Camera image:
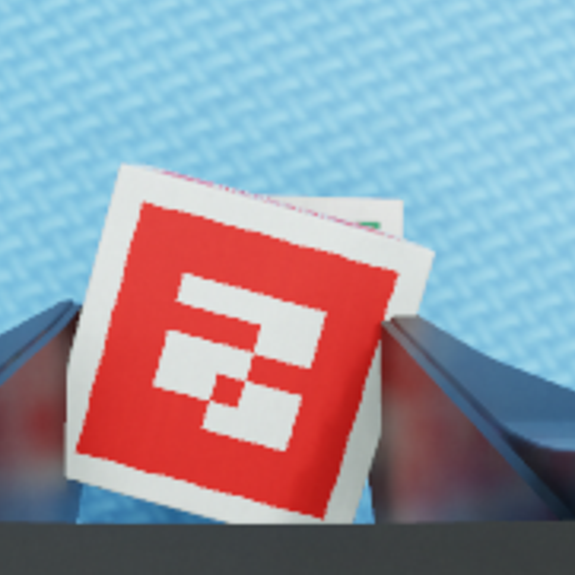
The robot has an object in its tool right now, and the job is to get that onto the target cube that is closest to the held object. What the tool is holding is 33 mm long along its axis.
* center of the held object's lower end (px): (234, 323)
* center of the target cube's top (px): (275, 320)
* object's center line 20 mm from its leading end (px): (234, 345)
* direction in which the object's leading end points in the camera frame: [0.06, -0.18, 0.98]

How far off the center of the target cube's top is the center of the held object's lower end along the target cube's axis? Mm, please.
Unclear when looking along the axis: probably 0 to 7 mm. A look from the side would settle it.
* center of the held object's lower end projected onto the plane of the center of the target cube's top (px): (235, 325)

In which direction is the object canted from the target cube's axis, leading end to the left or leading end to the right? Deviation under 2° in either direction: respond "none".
none

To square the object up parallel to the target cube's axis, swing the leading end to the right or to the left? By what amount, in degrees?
1° right

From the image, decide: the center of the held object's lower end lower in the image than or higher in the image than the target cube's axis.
lower

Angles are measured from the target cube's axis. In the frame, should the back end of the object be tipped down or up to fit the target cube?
up

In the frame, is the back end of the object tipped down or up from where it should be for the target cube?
down

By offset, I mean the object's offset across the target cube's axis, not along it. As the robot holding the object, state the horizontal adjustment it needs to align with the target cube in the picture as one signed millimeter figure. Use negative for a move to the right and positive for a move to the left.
-5.3 mm

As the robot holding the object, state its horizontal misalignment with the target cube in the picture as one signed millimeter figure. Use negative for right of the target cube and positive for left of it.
+5.3 mm

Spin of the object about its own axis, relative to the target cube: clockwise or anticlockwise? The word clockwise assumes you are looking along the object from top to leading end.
clockwise

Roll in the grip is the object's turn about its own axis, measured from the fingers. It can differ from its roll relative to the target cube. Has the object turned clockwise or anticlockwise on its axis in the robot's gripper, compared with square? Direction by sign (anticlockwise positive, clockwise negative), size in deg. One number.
-16
